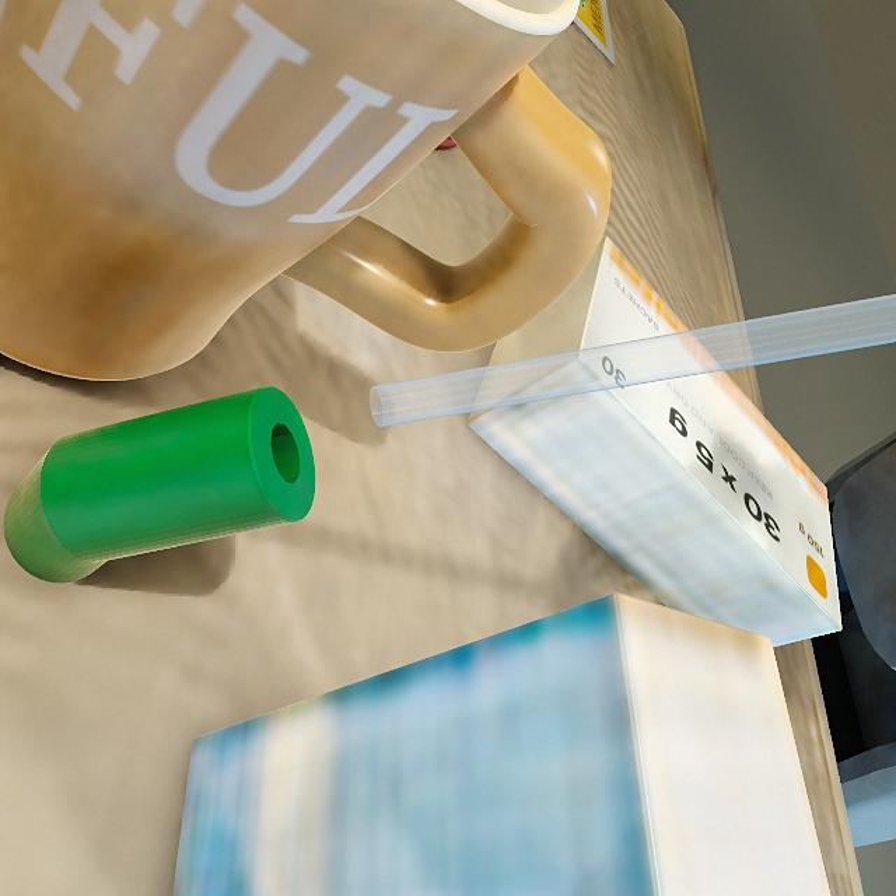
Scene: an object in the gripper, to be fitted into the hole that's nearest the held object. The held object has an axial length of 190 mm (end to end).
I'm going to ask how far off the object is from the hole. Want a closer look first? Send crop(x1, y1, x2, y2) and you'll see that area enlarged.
crop(190, 270, 530, 610)
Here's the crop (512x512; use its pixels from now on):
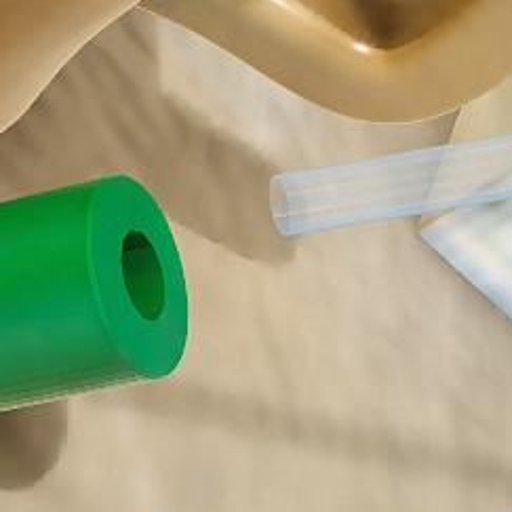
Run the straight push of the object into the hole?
Not yet. Tilt the object's rear end 3° up in the image, pivoting on its leading end. Shift the object 5 mm down in the image and 6 mm toward the camera. Then push it straight in.
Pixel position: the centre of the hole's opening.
(143, 275)
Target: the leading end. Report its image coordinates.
(279, 205)
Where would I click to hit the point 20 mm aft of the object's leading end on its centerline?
(432, 179)
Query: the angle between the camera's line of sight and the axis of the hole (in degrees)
66°
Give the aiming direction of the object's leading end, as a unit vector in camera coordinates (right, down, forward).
[-0.97, 0.15, 0.21]
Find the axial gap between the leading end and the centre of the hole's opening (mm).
18 mm
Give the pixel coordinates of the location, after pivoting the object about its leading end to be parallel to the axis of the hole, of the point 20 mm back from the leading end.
(430, 170)
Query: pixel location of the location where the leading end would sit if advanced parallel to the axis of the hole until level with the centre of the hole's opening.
(152, 235)
